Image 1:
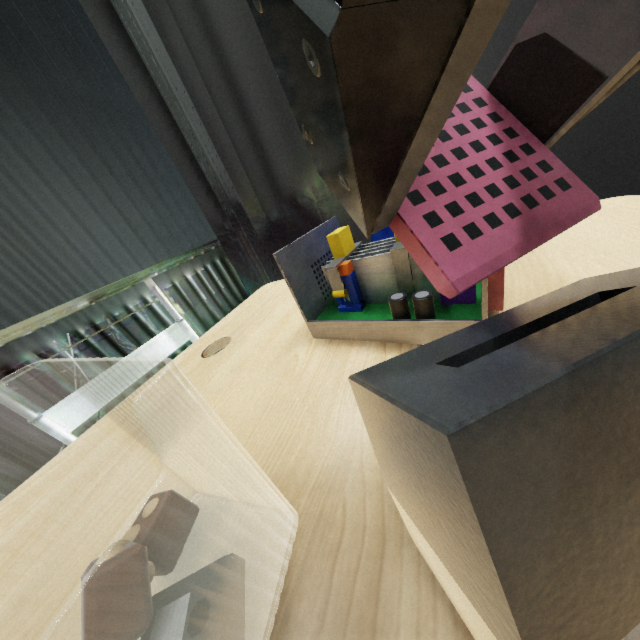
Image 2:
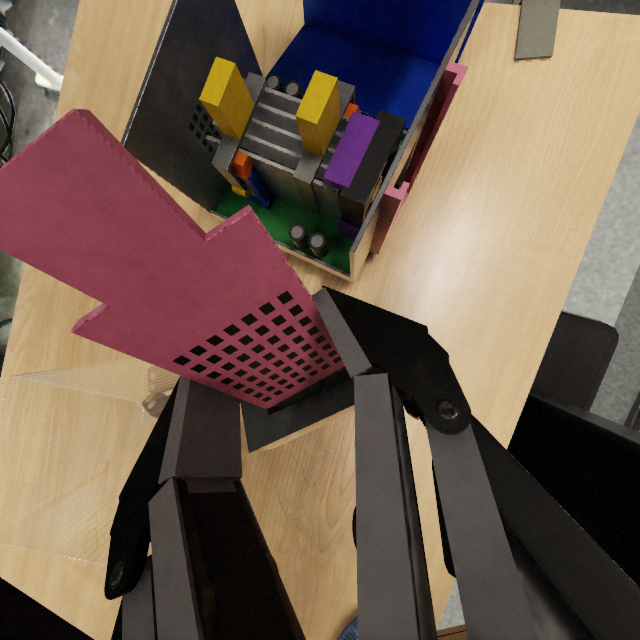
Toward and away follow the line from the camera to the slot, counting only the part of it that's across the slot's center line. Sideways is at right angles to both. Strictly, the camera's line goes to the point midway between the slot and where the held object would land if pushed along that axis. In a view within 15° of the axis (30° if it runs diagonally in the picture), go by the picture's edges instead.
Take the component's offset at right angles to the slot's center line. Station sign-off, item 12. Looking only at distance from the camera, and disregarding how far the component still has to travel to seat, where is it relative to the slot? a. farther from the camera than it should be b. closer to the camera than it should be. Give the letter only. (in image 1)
a
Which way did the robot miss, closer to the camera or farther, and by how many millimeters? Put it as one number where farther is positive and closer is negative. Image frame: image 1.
+3.4 mm
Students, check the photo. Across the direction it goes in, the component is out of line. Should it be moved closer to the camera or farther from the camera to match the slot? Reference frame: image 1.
Closer
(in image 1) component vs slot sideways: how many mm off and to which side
3.4 mm, right
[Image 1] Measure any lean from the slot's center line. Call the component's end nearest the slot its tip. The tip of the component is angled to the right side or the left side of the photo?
It is angled to the right side.
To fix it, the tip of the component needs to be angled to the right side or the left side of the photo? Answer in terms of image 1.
It needs to be angled to the left side.
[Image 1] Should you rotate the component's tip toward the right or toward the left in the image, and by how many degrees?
Toward the left, 15°
